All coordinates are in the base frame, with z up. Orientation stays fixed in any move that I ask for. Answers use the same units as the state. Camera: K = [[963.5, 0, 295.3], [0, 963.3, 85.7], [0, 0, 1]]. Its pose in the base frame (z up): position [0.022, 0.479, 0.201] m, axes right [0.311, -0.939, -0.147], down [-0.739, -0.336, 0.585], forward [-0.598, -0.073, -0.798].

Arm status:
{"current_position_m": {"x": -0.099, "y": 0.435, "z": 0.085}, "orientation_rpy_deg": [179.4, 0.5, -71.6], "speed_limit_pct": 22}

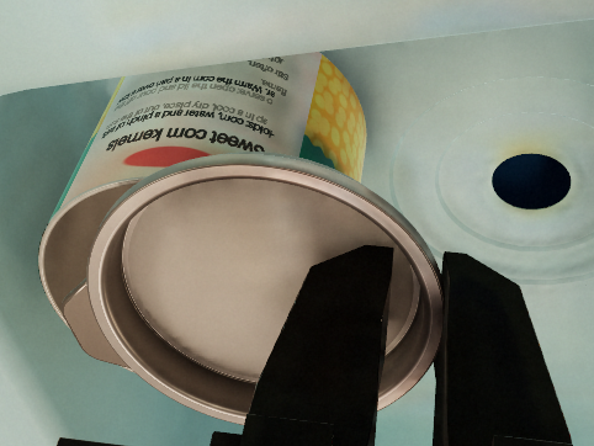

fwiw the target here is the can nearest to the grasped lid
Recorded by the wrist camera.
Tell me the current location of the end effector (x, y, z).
{"x": -0.099, "y": 0.435, "z": 0.085}

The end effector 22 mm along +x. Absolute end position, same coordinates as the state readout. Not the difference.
{"x": -0.077, "y": 0.435, "z": 0.085}
